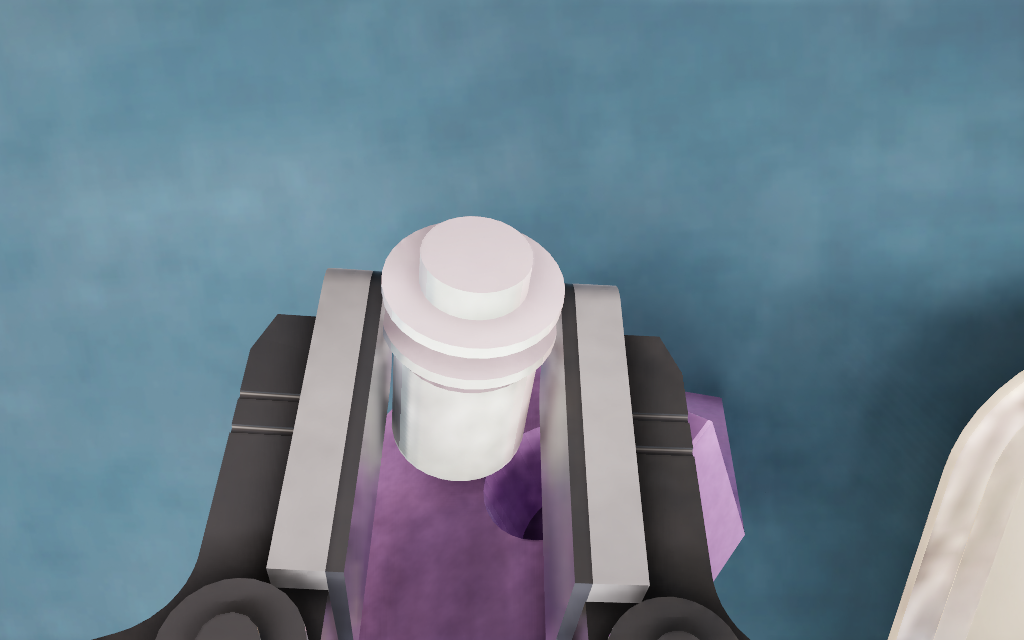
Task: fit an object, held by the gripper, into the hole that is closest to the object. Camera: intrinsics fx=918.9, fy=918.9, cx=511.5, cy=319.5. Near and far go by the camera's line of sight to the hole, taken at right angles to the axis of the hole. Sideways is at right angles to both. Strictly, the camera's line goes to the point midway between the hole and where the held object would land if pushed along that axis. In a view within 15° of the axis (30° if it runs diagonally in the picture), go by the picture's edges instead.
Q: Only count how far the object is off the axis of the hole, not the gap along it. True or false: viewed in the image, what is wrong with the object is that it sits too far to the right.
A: False
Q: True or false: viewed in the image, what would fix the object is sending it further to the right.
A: True
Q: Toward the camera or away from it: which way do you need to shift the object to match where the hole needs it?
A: Toward
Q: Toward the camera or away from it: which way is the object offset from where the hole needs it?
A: Away
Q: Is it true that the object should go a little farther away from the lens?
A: No
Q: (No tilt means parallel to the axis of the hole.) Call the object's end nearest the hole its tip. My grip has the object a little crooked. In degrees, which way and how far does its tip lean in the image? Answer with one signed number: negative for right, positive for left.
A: 22°
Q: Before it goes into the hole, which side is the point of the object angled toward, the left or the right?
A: It's angled toward the left.
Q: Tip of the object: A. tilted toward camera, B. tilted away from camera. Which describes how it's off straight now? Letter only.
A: B
